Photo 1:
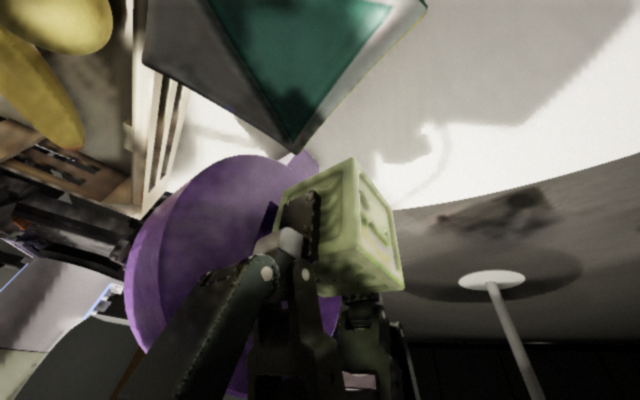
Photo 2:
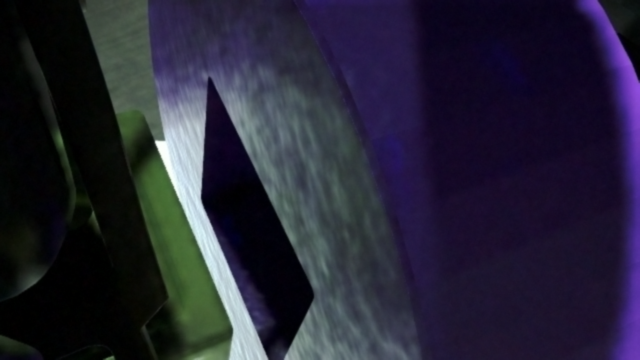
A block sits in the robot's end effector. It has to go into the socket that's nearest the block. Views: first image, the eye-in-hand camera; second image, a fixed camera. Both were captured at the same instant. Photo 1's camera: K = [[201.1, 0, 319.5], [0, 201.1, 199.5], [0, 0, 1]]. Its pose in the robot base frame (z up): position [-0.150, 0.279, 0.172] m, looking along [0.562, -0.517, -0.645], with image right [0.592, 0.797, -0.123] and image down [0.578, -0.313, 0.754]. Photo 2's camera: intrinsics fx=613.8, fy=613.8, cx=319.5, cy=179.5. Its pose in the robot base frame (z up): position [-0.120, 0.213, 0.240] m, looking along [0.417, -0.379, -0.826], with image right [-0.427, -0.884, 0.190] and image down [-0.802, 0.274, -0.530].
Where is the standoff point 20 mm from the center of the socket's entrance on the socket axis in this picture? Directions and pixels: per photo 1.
(309, 246)

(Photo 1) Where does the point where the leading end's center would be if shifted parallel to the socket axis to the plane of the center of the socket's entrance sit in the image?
(286, 247)

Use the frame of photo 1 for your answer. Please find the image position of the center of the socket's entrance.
(287, 252)

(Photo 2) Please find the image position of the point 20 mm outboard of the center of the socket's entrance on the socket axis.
(160, 264)

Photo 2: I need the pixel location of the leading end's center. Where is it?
(186, 268)

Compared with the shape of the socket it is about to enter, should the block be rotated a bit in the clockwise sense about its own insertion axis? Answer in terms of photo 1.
Yes

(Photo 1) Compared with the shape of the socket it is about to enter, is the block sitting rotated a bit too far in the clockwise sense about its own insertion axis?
No

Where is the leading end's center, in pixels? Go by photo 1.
(302, 243)

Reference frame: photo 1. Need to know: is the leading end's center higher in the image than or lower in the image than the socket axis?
higher

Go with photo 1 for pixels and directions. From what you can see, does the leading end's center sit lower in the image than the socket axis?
no

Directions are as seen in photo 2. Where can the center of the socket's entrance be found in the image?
(244, 236)

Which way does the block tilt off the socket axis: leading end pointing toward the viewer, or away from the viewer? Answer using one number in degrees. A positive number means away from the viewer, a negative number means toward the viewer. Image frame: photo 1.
0

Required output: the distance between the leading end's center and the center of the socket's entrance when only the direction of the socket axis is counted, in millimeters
15

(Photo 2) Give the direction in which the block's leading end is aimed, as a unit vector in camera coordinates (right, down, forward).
[0.88, -0.28, 0.37]

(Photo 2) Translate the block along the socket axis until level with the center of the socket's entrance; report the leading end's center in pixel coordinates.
(246, 248)

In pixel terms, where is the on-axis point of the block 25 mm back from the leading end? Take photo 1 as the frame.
(333, 234)

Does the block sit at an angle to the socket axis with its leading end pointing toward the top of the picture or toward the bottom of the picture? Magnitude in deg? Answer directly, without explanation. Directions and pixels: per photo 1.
1 degree down

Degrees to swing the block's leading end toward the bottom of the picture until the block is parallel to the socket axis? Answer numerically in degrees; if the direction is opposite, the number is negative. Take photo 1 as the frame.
-1

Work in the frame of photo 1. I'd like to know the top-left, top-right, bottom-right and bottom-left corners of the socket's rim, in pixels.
(270, 200), (316, 236), (305, 306), (241, 277)

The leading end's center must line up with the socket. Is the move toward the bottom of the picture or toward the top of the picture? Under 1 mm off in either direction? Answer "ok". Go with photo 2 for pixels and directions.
up

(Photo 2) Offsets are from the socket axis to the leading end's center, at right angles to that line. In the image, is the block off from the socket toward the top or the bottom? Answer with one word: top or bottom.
bottom
